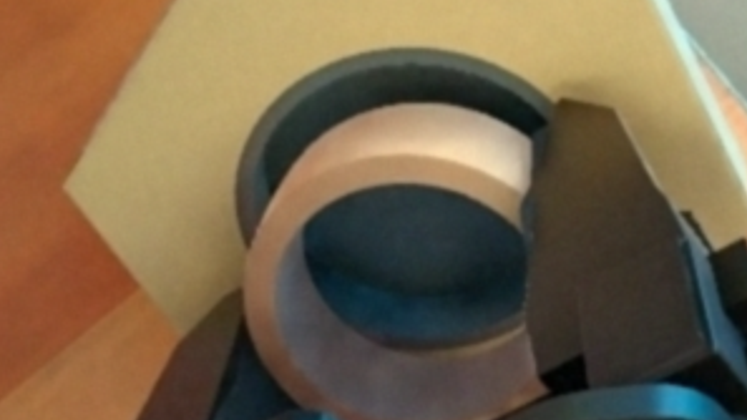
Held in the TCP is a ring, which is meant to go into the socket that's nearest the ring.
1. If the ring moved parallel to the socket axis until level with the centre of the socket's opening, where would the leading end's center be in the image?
(433, 225)

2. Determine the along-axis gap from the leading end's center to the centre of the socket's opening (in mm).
5.2

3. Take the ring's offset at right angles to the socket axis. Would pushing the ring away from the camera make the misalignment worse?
Yes

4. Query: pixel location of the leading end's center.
(431, 248)

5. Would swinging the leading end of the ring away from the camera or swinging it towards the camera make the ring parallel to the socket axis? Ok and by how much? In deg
6° towards

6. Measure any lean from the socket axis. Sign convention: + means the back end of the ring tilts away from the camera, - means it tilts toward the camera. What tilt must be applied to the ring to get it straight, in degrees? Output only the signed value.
+6

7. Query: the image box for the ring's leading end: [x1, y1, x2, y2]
[273, 100, 590, 382]

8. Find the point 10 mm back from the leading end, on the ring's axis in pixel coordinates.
(420, 288)

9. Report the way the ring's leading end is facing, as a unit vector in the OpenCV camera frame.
[0.04, -0.41, 0.91]

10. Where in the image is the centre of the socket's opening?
(418, 209)

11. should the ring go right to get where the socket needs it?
no

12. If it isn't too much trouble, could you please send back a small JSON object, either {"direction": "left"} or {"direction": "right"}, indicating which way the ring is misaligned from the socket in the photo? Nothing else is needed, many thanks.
{"direction": "right"}

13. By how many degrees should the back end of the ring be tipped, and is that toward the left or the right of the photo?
5°, toward the right.

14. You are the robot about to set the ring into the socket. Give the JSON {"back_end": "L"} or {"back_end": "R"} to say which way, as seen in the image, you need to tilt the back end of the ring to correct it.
{"back_end": "R"}

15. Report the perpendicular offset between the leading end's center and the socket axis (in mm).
3.1
